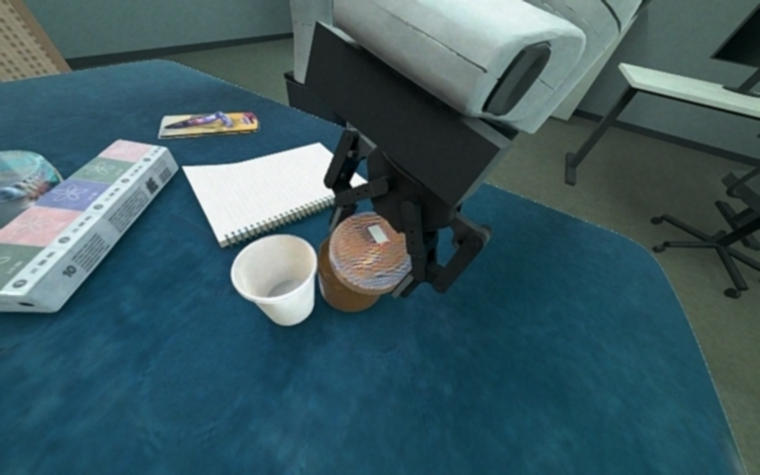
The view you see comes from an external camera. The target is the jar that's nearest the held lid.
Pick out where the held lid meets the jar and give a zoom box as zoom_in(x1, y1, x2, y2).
zoom_in(250, 170, 450, 370)
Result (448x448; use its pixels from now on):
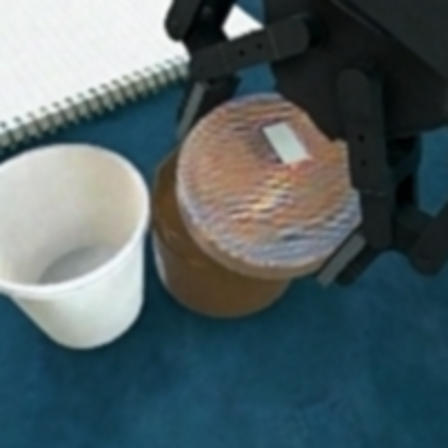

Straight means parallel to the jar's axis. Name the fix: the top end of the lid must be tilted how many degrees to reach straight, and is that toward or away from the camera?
12 degrees away from the camera

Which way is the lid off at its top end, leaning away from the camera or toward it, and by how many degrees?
Toward the camera, 12°

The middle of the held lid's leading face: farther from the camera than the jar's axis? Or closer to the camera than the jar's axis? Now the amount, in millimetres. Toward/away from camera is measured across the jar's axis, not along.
12.6 mm closer

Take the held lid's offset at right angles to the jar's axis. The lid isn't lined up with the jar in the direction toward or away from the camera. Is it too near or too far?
Too near

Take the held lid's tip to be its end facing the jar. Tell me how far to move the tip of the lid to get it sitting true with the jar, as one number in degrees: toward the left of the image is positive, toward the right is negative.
-3°

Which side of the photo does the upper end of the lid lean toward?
The right.
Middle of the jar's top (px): (231, 187)
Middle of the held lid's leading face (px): (271, 187)
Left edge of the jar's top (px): (151, 180)
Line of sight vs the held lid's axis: 27°
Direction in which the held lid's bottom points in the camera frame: [-0.16, 0.49, 0.86]
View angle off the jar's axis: 38°
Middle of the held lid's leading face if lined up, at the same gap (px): (232, 162)
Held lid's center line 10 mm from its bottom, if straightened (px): (273, 173)
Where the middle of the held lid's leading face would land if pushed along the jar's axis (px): (268, 212)
